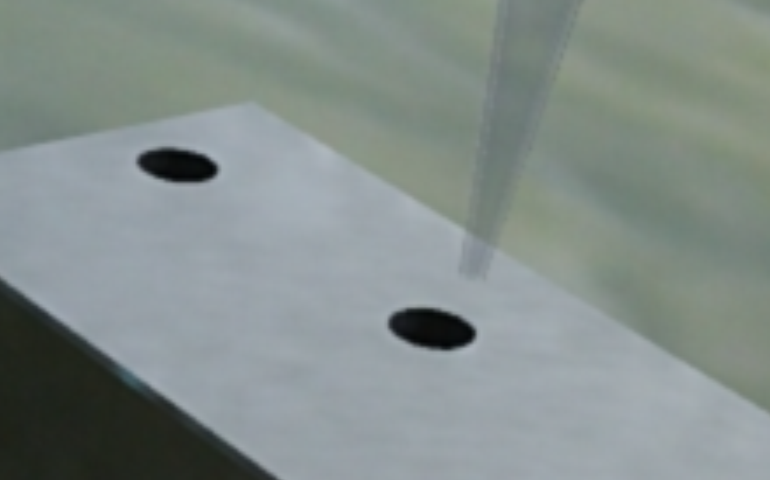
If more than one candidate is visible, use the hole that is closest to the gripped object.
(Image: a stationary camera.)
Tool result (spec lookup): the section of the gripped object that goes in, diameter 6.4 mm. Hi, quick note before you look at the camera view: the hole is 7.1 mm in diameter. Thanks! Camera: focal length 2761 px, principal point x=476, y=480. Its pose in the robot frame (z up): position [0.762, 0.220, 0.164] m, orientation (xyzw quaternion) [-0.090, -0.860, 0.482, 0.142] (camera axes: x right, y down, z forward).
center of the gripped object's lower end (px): x=471, y=278
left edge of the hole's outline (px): x=387, y=320
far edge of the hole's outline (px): x=435, y=308
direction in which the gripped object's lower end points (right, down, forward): [-0.22, 0.87, 0.43]
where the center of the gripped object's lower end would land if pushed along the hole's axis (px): x=455, y=368
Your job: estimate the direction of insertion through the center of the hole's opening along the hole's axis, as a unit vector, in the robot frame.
[0.00, 0.00, -1.00]
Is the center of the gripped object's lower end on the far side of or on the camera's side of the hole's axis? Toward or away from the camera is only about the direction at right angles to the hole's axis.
camera's side
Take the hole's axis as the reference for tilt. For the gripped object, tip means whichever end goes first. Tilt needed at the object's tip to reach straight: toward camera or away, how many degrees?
Away, 3.8°
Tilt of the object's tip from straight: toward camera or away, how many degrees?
Toward, 3.8°
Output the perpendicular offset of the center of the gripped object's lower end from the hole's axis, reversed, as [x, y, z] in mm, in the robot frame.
[0.0, -6.6, 0.0]
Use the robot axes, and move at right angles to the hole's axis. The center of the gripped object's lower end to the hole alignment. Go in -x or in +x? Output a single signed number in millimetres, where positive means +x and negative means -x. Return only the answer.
0.0
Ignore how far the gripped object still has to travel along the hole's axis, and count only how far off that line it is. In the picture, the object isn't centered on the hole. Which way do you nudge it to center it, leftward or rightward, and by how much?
Leftward, 2.4 mm
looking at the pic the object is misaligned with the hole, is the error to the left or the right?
to the right
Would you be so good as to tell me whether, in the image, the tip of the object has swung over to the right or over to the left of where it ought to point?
It has swung 3.5° over to the left.
